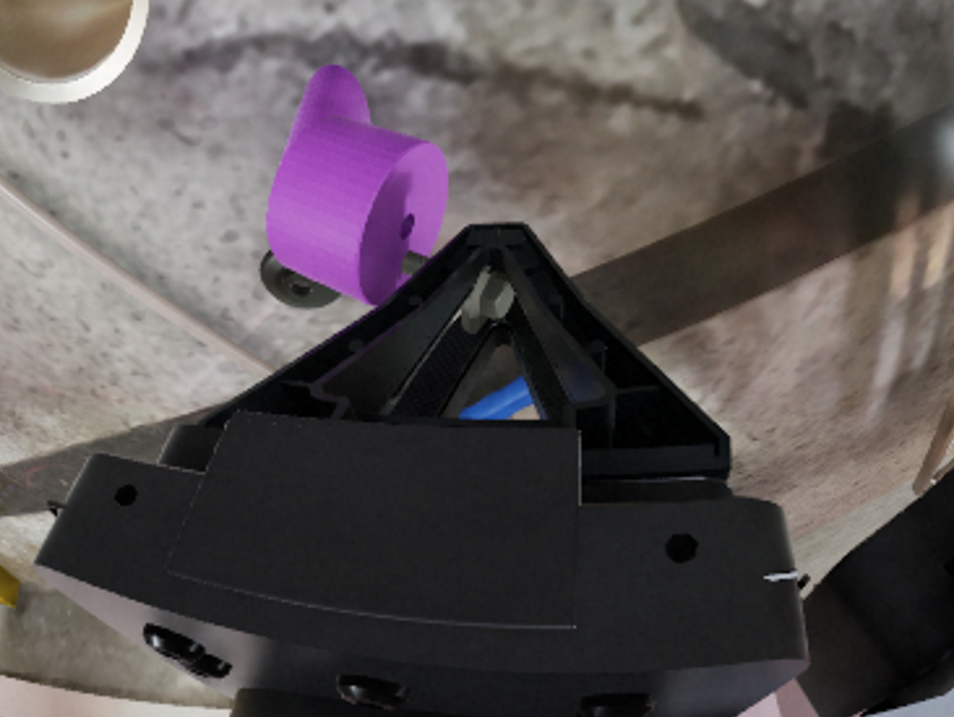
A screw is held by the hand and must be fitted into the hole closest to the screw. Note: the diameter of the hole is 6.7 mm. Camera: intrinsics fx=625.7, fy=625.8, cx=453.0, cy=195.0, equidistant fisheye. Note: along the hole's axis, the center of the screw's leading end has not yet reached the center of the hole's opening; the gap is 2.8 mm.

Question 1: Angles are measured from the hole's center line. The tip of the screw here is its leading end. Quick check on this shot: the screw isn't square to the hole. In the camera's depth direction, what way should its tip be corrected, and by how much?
Toward the camera, 5.0°
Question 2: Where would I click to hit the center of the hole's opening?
[407, 226]
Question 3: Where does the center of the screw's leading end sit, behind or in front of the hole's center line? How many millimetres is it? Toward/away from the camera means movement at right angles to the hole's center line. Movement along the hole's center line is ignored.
0 mm
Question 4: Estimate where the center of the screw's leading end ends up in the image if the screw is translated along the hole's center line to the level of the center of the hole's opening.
[395, 256]
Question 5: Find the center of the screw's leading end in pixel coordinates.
[405, 260]
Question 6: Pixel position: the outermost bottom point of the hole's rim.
[402, 239]
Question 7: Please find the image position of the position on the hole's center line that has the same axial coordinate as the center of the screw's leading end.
[417, 230]
